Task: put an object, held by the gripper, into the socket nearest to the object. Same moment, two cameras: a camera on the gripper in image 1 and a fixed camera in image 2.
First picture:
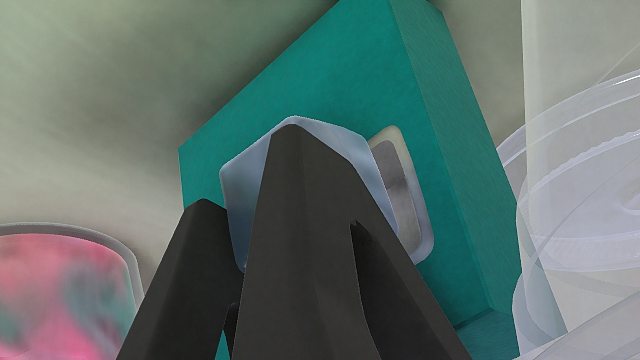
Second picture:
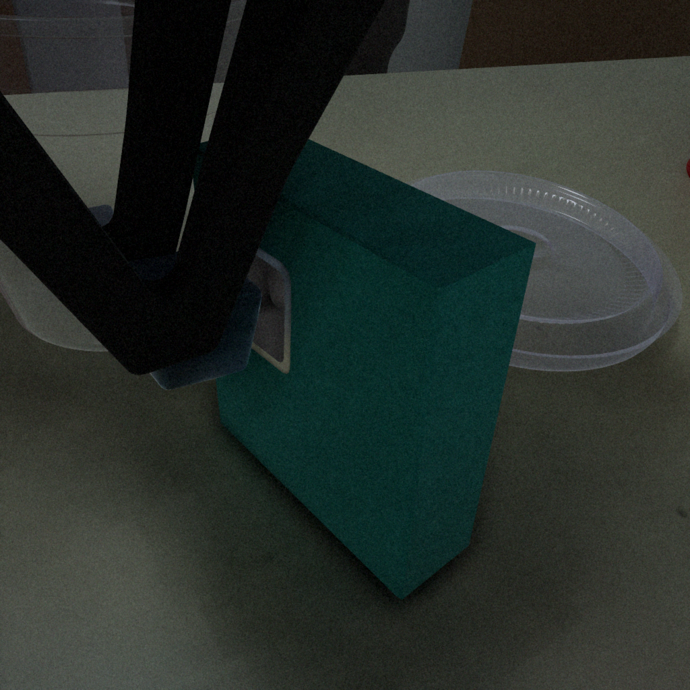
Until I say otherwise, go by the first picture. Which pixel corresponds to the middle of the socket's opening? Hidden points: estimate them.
[358, 220]
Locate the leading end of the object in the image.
[344, 210]
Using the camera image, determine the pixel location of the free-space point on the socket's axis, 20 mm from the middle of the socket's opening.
[263, 185]
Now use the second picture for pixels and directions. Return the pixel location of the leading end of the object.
[234, 306]
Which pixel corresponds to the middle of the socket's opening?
[251, 298]
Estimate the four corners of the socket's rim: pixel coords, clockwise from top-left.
[215, 227], [283, 273], [286, 370], [224, 319]
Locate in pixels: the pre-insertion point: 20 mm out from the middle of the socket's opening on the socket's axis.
[152, 338]
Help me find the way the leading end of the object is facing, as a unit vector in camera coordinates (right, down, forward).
[0.76, -0.23, 0.61]
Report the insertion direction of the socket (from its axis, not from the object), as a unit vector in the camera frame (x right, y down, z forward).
[0.76, -0.37, 0.54]
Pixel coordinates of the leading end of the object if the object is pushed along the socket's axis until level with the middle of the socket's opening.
[250, 300]
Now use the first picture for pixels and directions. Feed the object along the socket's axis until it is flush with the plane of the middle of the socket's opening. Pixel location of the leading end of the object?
[359, 216]
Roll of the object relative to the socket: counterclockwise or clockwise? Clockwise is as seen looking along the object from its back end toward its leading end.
Clockwise
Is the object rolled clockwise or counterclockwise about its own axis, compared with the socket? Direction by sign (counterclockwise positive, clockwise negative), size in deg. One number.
-3.1
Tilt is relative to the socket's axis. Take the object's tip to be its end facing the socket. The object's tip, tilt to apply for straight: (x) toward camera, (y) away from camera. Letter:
x
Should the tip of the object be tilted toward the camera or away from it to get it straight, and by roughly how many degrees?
Toward the camera, 7.5°
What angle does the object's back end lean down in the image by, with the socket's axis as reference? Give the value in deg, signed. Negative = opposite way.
5.2
